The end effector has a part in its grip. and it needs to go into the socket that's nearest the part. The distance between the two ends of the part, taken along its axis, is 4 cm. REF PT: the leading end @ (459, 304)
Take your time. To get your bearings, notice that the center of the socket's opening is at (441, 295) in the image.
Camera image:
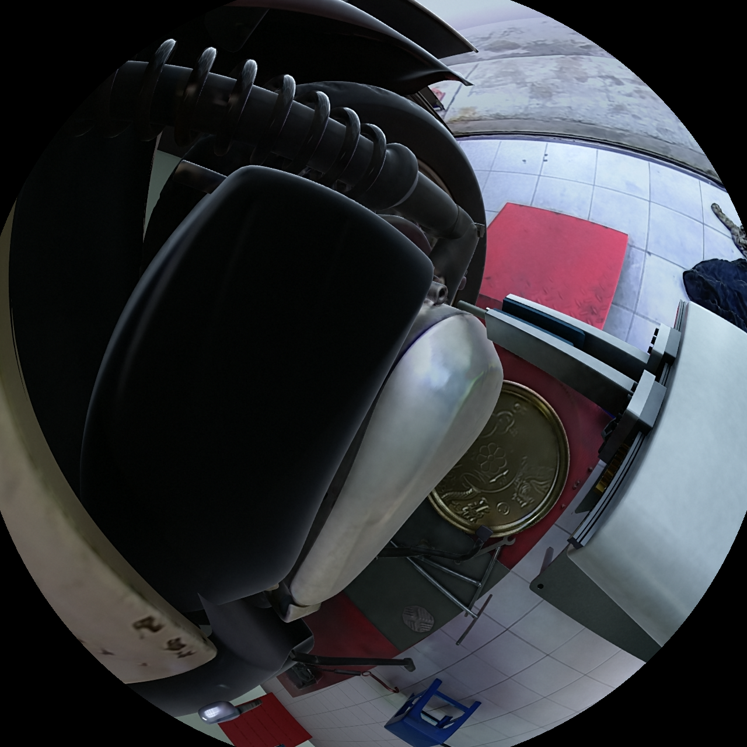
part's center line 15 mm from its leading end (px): (475, 310)
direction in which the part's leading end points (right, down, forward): [-0.49, -0.46, 0.74]
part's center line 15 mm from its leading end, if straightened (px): (477, 311)
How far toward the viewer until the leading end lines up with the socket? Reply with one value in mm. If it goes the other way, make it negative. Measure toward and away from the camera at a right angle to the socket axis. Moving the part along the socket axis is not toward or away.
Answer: 8
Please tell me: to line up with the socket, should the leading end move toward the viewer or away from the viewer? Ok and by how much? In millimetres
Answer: 8 mm toward
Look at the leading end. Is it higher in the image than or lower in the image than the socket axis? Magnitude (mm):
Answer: 1 mm lower
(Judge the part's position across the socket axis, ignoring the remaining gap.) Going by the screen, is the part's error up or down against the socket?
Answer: The error is down on the screen.
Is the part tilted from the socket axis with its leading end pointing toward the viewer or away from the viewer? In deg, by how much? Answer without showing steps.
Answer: 11° away
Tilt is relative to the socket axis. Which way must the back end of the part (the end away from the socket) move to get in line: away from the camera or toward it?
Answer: Away from the camera
